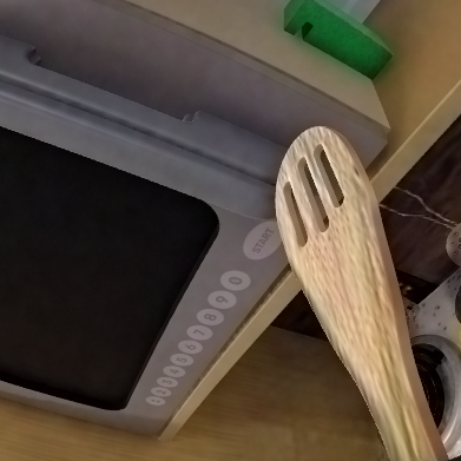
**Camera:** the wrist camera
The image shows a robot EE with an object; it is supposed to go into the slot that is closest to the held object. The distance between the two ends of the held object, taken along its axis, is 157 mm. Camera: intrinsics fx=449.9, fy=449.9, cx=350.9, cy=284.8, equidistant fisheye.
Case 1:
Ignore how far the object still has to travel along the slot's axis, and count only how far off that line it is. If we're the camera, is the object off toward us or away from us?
away from us

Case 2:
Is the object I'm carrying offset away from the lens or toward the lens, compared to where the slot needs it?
It's offset away from the lens.

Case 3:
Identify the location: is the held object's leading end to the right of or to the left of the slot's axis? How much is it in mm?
left, 2 mm

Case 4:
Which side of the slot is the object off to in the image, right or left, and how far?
Left, 2 mm

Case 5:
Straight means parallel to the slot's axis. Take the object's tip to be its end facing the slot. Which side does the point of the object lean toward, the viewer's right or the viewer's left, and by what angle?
The viewer's left, 7.5°

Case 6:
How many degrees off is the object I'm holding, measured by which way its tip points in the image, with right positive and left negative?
-7.5°

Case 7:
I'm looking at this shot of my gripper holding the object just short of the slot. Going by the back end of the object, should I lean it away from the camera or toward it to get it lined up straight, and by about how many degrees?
Toward the camera, 8.2°

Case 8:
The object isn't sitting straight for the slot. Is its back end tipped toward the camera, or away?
Away
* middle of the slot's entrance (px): (287, 52)
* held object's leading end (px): (295, 143)
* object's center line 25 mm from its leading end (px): (316, 198)
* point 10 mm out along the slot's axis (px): (288, 58)
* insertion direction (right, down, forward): [-0.16, -0.72, 0.67]
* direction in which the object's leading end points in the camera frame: [-0.30, -0.78, 0.55]
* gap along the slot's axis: 78 mm
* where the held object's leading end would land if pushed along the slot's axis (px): (285, 62)
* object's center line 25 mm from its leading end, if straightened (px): (302, 190)
